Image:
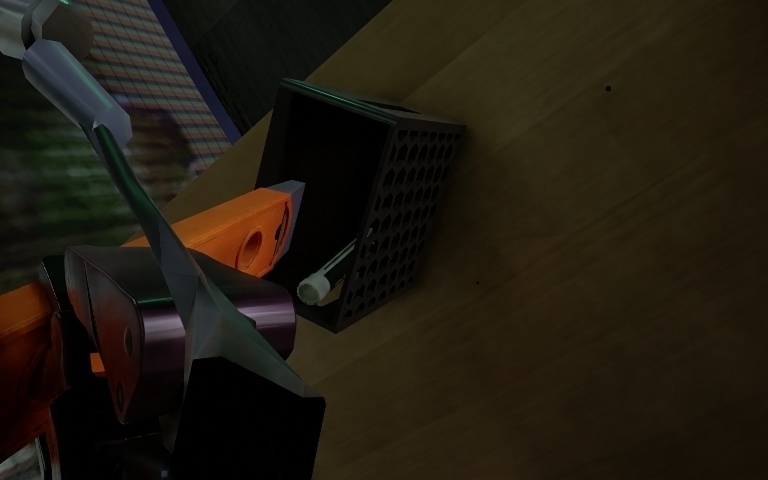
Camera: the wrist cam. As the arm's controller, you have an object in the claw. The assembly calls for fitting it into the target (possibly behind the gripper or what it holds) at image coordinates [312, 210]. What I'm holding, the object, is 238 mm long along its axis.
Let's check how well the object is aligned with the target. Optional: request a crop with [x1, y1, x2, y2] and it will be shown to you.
[70, 0, 510, 440]
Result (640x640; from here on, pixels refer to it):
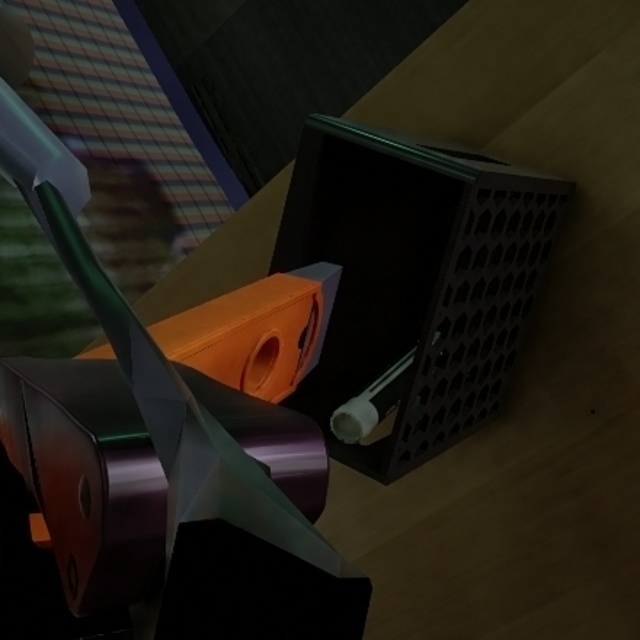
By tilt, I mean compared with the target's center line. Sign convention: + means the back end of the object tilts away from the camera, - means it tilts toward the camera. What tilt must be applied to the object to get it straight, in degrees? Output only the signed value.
+8
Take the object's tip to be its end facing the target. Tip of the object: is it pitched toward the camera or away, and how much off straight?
Away, 8°
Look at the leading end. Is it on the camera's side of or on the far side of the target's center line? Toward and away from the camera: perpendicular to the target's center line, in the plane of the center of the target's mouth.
Far side
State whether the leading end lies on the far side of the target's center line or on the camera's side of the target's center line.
Far side
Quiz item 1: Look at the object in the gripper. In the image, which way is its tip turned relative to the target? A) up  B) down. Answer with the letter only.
A
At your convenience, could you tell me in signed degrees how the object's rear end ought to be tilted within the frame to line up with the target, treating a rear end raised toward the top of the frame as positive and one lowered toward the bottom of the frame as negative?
+9°
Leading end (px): [320, 313]
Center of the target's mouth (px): [352, 306]
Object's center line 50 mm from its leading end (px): [262, 347]
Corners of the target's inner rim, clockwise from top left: [324, 132], [466, 181], [379, 474], [255, 412]
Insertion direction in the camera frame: [0.40, -0.14, 0.90]
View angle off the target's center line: 31°
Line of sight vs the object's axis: 27°
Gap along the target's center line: 20 mm
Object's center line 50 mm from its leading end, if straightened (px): [238, 328]
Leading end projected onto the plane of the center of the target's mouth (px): [346, 308]
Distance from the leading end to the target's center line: 3 mm
